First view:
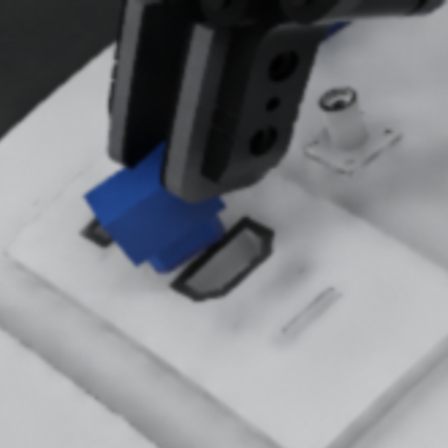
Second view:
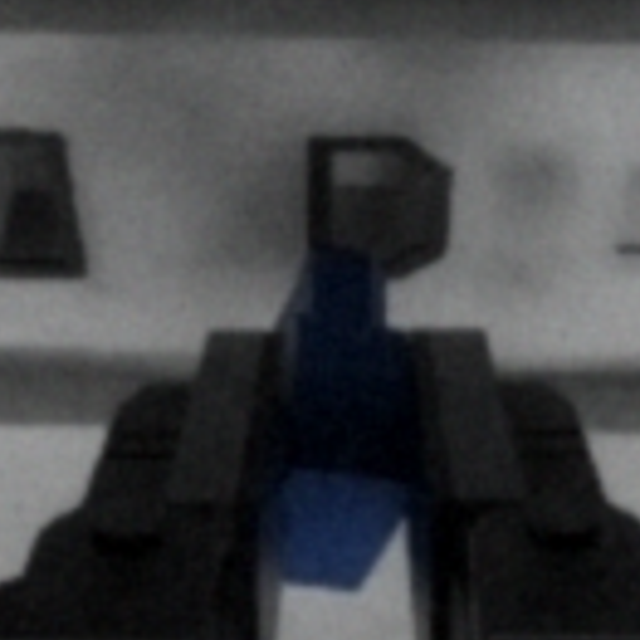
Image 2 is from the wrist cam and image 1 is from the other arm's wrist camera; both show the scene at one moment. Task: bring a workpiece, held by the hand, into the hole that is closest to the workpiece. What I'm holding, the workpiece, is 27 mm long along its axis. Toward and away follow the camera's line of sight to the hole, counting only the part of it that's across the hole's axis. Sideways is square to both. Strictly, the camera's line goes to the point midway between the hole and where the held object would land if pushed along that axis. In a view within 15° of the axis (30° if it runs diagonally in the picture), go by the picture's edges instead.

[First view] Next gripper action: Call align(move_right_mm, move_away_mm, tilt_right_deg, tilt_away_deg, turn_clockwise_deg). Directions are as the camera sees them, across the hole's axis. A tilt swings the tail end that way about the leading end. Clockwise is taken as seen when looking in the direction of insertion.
align(5.0, -3.5, 2, 2, 0)
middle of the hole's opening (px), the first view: (226,262)
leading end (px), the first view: (188,246)
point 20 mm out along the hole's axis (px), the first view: (195,211)
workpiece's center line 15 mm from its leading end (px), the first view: (161,209)
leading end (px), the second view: (329,295)
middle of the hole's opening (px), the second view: (378,212)
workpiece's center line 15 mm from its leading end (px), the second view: (328,423)
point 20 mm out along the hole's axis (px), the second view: (376,372)
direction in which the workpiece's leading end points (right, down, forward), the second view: [-0.02, -0.72, 0.70]
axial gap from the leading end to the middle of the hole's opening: 8.0 mm
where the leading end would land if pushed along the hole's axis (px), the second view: (332,234)
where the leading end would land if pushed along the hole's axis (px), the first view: (200,265)
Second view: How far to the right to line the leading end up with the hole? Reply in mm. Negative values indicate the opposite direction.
4.8
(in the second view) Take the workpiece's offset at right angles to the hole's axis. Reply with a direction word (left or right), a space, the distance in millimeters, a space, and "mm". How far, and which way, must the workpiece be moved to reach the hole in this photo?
right 4.8 mm
